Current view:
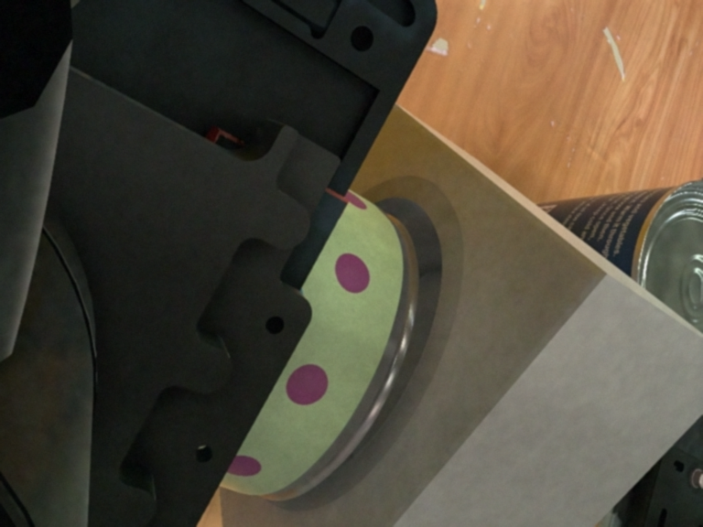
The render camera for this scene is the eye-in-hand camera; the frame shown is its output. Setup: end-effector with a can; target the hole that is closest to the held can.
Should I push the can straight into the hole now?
Not yet. Shift the can 6.5 mm toward the top of the picture and 3.8 mm further from the camera. Then guide it straight in.
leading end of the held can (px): [319, 347]
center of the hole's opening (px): [337, 330]
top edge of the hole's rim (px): [398, 197]
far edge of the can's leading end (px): [268, 321]
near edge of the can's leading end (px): [395, 385]
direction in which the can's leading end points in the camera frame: [0.78, 0.44, 0.44]
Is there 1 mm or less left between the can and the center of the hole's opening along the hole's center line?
no
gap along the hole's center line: 5.0 mm
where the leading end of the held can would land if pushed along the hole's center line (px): [333, 353]
